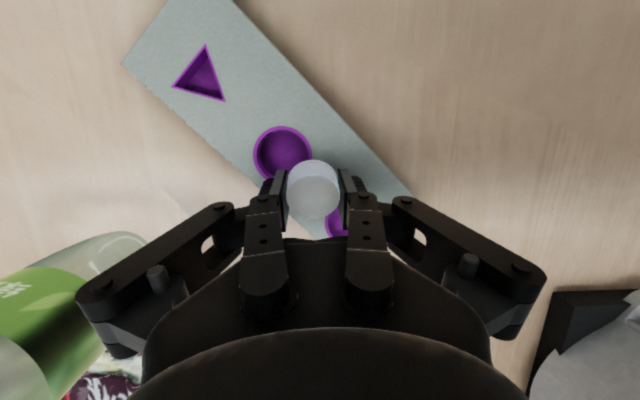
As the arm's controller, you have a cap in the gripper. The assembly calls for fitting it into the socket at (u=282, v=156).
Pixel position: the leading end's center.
(312, 182)
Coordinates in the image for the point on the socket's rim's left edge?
(256, 156)
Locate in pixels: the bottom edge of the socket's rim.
(283, 181)
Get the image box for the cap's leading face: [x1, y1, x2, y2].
[287, 159, 337, 202]
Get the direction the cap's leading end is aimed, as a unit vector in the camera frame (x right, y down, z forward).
[-0.04, -0.57, 0.82]
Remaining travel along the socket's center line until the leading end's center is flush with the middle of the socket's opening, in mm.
Can't tell exactly from nearly end-on: probably 2 to 19 mm. A look from the side would settle it.
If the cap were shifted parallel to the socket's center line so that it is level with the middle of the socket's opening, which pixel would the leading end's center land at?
(312, 179)
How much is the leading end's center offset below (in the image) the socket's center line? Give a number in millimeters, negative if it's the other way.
14.8
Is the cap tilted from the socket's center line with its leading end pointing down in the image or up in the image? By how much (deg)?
Up, 19°
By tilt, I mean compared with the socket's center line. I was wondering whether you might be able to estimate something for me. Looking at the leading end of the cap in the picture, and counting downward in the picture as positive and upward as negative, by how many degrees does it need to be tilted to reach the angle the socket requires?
+19°
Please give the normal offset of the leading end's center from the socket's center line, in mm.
23.7 mm
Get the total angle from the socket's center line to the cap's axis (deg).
19°
